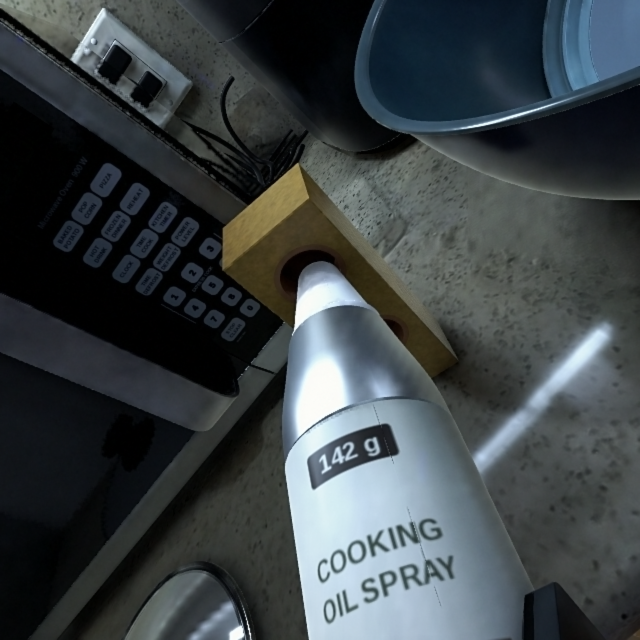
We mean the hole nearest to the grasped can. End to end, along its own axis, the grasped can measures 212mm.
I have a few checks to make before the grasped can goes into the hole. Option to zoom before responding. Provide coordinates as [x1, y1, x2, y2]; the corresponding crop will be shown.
[170, 190, 390, 410]
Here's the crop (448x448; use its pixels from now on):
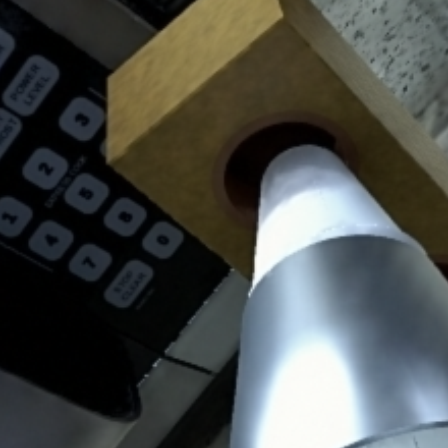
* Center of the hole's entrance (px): (286, 175)
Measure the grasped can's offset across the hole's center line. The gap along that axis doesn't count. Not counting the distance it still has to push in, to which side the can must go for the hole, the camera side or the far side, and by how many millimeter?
To the far side, 2 mm.
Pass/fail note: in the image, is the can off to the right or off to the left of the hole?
Off to the right
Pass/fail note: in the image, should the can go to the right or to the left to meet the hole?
To the left
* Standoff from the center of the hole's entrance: 0.4 cm
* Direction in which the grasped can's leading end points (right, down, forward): [-0.18, -0.66, 0.73]
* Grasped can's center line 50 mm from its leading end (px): (351, 338)
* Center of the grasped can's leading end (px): (301, 172)
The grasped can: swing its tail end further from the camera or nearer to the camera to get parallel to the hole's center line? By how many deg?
Nearer, 4 deg
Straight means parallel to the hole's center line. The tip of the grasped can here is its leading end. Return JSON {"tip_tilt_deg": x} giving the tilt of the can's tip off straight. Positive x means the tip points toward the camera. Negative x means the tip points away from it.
{"tip_tilt_deg": 4}
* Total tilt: 4 deg
